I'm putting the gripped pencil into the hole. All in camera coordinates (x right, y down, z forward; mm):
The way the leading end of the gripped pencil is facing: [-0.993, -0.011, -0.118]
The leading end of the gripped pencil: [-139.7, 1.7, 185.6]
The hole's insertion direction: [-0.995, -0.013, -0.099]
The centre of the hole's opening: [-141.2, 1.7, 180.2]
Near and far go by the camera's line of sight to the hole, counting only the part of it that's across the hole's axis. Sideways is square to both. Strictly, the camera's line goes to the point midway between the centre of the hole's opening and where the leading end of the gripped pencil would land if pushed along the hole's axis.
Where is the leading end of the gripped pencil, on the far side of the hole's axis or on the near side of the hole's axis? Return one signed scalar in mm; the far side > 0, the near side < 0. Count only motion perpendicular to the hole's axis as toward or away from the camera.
5.2
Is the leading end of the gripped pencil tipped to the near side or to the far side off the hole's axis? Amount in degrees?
near side, 1 degree
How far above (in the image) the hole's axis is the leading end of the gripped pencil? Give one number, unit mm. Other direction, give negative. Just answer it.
0.1
